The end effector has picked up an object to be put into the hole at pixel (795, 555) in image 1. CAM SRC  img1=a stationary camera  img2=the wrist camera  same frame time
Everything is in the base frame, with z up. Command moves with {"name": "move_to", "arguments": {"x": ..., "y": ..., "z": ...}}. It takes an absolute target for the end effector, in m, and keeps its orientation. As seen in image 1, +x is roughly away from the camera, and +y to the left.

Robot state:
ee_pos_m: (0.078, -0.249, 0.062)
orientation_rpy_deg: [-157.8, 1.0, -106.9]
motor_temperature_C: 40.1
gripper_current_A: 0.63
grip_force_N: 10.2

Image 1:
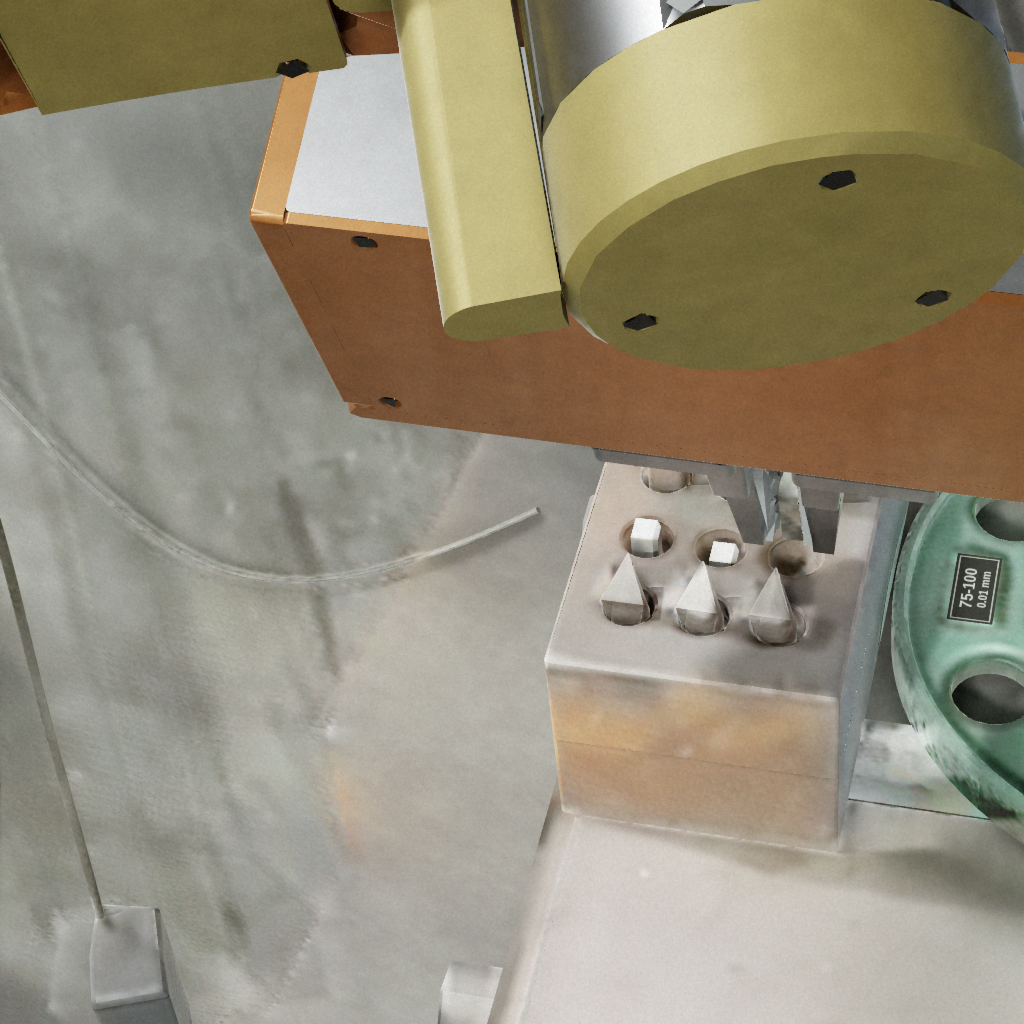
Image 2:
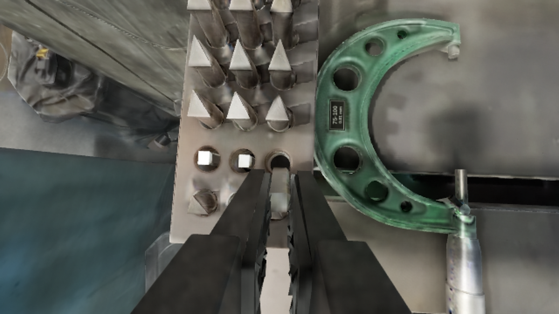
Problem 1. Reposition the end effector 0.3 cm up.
{"name": "move_to", "arguments": {"x": 0.078, "y": -0.249, "z": 0.065}}

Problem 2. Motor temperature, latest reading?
40.1 C
